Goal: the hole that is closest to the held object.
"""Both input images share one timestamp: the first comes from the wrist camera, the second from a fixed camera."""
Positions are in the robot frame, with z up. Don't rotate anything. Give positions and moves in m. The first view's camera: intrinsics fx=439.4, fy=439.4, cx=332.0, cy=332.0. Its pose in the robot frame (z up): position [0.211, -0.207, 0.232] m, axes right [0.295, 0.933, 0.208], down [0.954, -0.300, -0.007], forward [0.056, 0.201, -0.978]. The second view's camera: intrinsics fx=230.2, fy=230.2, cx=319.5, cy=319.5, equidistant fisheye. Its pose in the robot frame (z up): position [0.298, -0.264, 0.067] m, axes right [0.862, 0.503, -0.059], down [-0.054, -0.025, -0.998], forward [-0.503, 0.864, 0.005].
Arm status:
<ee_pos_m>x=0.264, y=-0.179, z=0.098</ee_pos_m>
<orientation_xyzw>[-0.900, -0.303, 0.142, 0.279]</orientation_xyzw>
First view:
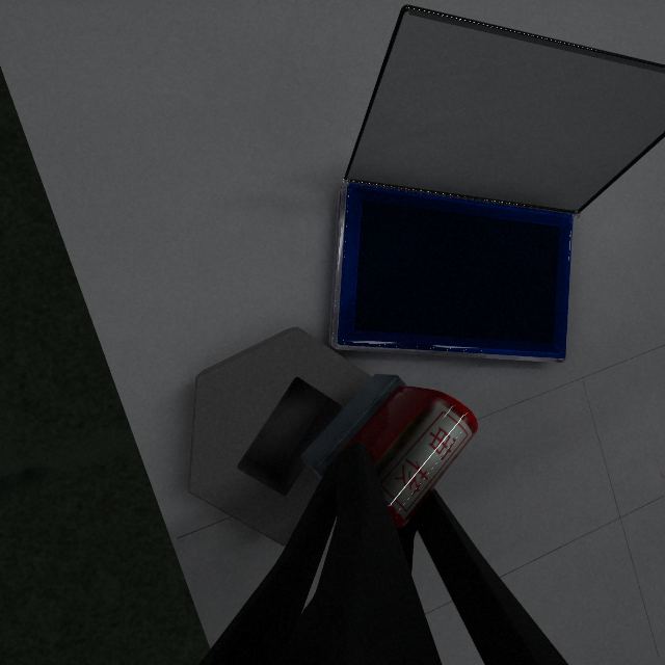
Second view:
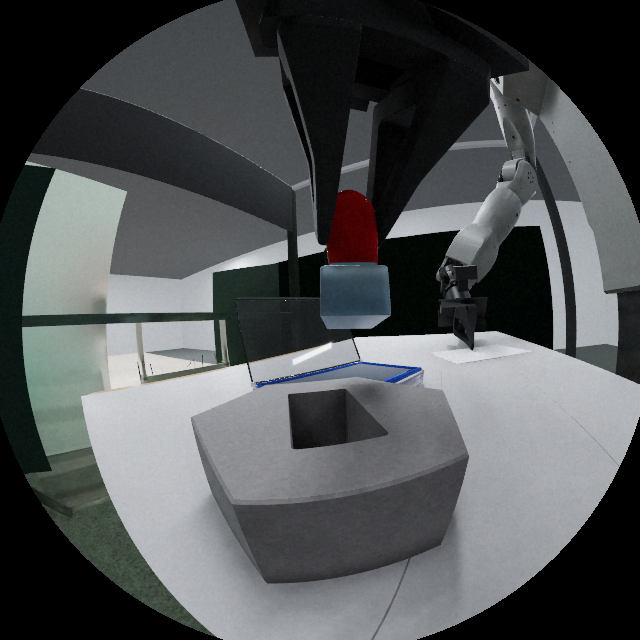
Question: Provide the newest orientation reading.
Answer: [-0.900, -0.303, 0.142, 0.279]
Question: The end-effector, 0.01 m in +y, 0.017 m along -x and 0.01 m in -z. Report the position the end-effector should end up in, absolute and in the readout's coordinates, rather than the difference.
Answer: x=0.247, y=-0.169, z=0.088
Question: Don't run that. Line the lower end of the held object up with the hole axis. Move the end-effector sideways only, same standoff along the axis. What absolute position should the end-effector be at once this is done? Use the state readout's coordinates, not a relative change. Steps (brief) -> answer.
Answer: Now at x=0.264, y=-0.179, z=0.098
Move by x=-0.001, y=-0.024, z=0.000
x: 0.264 - 0.001 = 0.263
y: -0.179 - 0.024 = -0.203
z: 0.098 + 0.000 = 0.098
So: x=0.263, y=-0.203, z=0.098
